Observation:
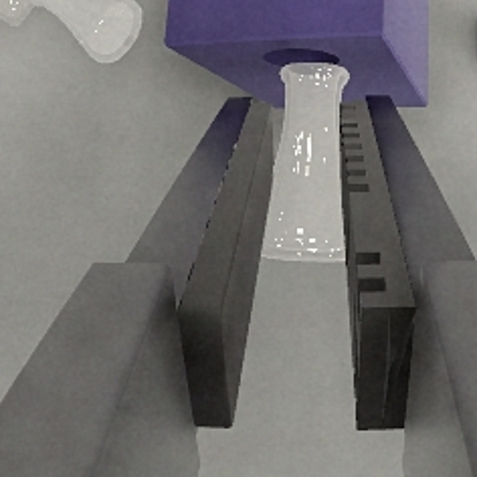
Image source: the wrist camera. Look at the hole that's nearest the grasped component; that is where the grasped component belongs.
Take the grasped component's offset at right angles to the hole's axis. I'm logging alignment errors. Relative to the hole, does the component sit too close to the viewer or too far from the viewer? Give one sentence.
It sits too close to the viewer.

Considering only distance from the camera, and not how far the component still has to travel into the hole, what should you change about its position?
Move it farther from the camera

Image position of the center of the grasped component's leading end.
[315, 69]

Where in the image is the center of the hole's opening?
[300, 59]

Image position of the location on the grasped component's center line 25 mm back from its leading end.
[307, 236]

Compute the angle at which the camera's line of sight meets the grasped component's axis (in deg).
76 degrees

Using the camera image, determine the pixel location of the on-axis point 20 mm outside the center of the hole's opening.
[294, 186]

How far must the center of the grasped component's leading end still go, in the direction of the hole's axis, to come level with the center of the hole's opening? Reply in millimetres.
2.5 mm

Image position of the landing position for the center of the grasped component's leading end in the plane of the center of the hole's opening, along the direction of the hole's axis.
[315, 53]
